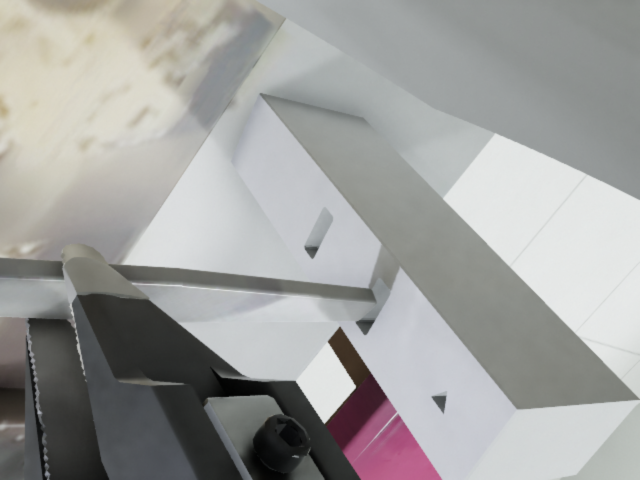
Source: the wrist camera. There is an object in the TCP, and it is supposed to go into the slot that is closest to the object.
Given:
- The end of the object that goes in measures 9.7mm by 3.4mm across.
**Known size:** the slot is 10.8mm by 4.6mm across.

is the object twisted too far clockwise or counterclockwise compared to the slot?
clockwise

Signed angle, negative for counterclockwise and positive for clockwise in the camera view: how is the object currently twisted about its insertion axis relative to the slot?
16°

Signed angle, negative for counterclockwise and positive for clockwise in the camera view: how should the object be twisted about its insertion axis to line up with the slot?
-16°

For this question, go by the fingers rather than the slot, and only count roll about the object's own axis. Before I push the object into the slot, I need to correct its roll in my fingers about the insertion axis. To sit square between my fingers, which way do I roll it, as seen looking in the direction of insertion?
Counterclockwise

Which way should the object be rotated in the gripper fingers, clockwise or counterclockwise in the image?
Counterclockwise
